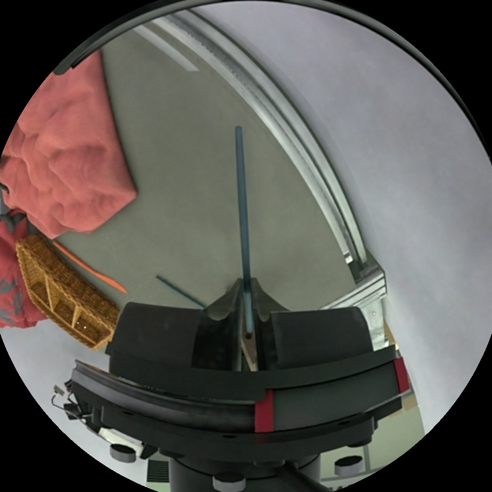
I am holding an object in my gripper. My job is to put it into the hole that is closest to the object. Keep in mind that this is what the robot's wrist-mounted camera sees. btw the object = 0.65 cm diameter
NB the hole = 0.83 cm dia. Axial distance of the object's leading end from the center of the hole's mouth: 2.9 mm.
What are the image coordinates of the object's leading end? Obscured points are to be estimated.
[250, 330]

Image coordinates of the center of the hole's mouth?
[248, 336]

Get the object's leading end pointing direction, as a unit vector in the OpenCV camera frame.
[0.04, 0.82, 0.58]

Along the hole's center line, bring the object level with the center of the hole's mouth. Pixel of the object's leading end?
[250, 331]

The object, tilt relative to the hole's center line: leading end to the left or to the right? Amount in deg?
0°

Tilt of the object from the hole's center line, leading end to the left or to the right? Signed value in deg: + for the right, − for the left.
0

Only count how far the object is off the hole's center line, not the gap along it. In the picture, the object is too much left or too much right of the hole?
Too much right

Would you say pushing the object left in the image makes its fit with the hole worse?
No

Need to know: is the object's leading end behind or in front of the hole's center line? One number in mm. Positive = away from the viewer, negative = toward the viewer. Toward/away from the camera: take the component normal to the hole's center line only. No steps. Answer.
6.1
